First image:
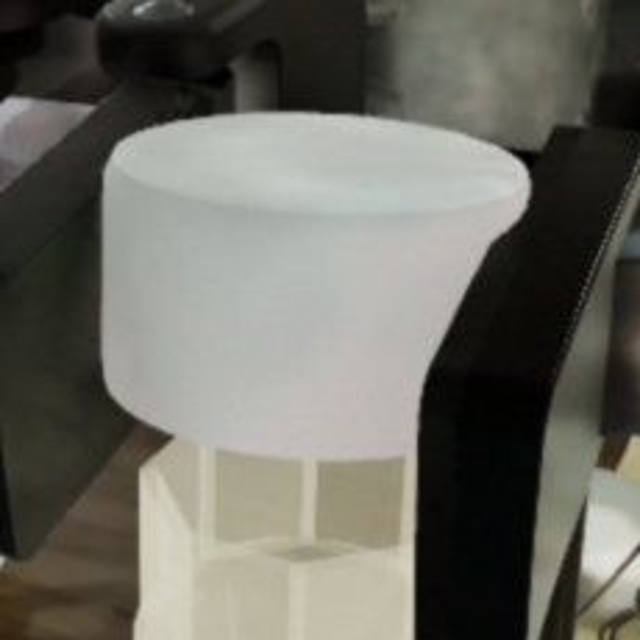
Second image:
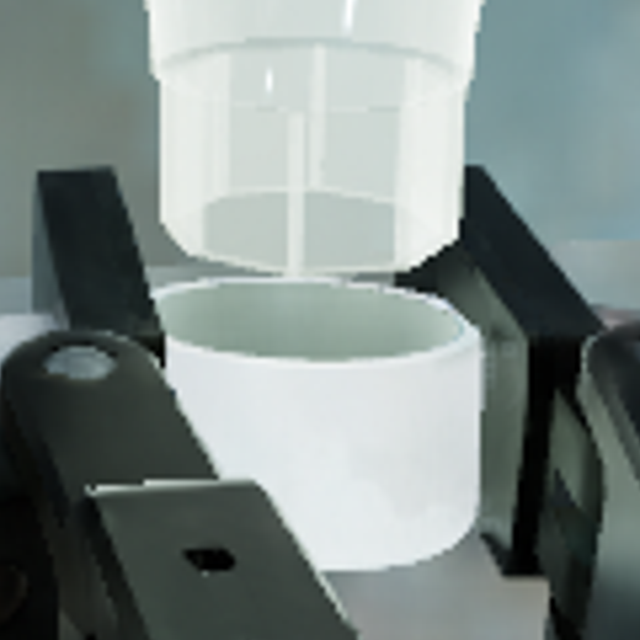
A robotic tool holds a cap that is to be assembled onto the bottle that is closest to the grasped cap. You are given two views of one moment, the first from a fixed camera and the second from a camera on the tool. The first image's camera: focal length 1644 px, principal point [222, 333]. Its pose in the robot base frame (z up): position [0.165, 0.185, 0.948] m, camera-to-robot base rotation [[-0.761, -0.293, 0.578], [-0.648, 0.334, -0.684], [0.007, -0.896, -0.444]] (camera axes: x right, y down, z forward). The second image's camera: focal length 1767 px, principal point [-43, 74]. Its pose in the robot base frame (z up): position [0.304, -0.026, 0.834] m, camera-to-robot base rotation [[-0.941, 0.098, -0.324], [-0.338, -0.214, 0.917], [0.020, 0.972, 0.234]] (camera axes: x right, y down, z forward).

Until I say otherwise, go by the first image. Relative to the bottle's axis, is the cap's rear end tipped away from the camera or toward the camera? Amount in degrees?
Away, 7 degrees

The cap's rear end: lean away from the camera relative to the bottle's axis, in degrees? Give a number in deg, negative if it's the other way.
7

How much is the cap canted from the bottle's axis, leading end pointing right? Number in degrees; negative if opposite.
-1

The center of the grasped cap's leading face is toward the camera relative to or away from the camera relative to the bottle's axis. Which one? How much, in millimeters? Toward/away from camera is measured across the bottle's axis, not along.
Away, 2 mm

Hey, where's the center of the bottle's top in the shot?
[306, 479]

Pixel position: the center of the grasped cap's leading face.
[307, 377]

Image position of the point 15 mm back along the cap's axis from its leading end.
[318, 180]

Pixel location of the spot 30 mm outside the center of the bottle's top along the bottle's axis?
[319, 93]

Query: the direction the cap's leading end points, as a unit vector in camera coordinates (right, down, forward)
[-0.03, 0.94, 0.34]

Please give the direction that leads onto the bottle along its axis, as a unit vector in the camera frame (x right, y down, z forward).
[-0.01, 0.90, 0.44]

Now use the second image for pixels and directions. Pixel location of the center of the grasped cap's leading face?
[298, 317]

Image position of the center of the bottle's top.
[305, 227]

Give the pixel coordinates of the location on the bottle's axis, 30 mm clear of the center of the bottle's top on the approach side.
[297, 545]

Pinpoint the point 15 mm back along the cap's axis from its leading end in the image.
[295, 487]

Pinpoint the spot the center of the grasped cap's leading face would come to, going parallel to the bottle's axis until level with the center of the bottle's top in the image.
[300, 235]

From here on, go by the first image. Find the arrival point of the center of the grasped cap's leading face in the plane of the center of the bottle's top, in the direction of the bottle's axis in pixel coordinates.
[304, 463]
